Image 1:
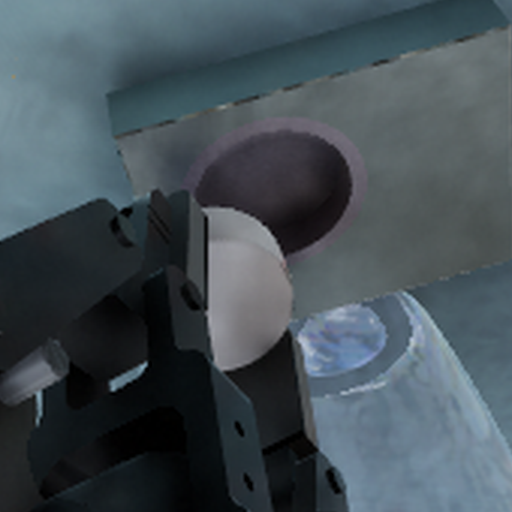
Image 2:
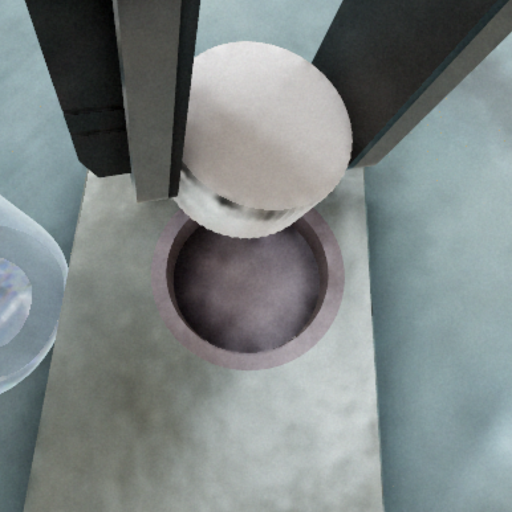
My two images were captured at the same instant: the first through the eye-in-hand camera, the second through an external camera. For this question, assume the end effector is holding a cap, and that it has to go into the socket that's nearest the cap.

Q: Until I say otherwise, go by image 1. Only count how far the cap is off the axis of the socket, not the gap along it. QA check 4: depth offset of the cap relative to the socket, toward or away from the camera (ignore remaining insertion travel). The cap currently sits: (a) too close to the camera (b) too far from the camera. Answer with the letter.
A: b
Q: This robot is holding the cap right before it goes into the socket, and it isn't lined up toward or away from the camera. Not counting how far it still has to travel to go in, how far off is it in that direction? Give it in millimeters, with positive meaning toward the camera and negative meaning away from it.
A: -2.2 mm
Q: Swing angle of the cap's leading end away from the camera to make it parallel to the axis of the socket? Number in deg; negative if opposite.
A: -14.8
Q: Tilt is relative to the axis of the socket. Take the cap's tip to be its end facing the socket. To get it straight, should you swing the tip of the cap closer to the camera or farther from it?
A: closer
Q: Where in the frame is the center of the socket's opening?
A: (273,198)
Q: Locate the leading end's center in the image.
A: (209,271)
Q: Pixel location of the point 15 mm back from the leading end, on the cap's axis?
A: (217,306)
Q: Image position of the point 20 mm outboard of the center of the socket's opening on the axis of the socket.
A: (293,256)
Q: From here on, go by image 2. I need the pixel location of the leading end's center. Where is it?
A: (239,164)
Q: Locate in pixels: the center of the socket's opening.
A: (245,269)
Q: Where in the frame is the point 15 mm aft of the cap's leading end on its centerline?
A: (262,122)
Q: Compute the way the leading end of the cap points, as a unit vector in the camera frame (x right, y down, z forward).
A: [-0.17, 0.27, 0.95]
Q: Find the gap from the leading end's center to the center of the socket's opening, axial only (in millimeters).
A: 15.3 mm
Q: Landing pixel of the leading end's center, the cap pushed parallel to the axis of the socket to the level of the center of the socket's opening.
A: (239,195)
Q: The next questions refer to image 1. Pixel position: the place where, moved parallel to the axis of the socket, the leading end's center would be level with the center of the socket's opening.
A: (199,226)
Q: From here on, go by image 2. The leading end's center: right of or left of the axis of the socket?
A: left
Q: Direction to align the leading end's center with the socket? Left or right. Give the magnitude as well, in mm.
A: right, 1.6 mm
